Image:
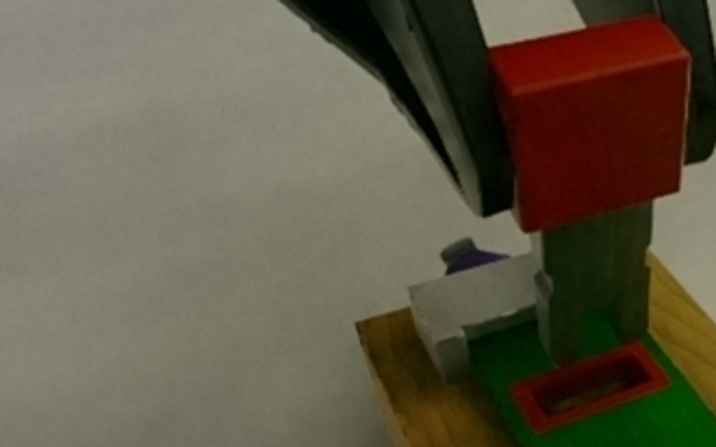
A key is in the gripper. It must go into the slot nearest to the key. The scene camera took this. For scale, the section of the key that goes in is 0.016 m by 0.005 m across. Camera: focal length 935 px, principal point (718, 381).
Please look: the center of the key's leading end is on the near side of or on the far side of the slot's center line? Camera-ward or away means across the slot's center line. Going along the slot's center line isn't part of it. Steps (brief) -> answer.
Bottom at (595, 350), slot at (590, 385)
Gap along the axis ≈ 4.6 mm
Pushed straight in, it lands at (597, 372)
Its miss has a component of 11.9 px to the far side
Scale that way ≈ 4.25 px/mm
Offset = 11.9 / 4.25 = 2.8 mm
Answer: Far side
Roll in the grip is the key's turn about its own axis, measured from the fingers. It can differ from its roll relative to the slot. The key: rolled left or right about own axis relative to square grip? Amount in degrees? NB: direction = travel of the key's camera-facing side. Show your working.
Across its bottom, its midline runs from (551, 364) to (637, 336)
Square in the fingers, that would run from (551, 364) to (637, 336)
So it's rolled about 0°
Answer: 0°
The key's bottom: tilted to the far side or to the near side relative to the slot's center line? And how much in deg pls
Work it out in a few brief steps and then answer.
If it were straight, the key would be seen about 50° from end-on
It's seen about 40° from end-on
Its upper end leans 50 - 40 = 10° to the near side, so its bottom points to the far side
Answer: Far side, 10°
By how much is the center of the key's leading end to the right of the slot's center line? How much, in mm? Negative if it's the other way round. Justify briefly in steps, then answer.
Bottom at (595, 350), slot at (590, 385)
Gap along the axis ≈ 4.6 mm
Pushed straight in, it lands at (597, 372)
Its miss has a component of 8.0 px right
Scale that way ≈ 6.41 px/mm
Offset = 8.0 / 6.41 = 1.2 mm
Answer: 1.2
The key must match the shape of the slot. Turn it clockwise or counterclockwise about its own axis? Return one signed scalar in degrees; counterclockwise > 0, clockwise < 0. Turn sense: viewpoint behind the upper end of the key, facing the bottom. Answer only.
2
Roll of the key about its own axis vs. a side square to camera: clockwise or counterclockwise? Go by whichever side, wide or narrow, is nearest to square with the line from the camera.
Counterclockwise
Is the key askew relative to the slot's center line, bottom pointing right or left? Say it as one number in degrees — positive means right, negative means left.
-2
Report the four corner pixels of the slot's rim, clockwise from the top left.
(529, 390), (631, 355), (649, 379), (545, 416)
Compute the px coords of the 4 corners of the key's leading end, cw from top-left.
(547, 356), (632, 328), (641, 343), (555, 372)
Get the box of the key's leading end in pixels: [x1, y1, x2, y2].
[547, 328, 641, 372]
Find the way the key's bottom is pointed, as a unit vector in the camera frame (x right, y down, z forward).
[-0.09, 0.62, 0.78]
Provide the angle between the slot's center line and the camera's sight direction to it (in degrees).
48°
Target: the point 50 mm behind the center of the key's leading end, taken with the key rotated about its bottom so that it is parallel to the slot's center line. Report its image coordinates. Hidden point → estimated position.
(565, 30)
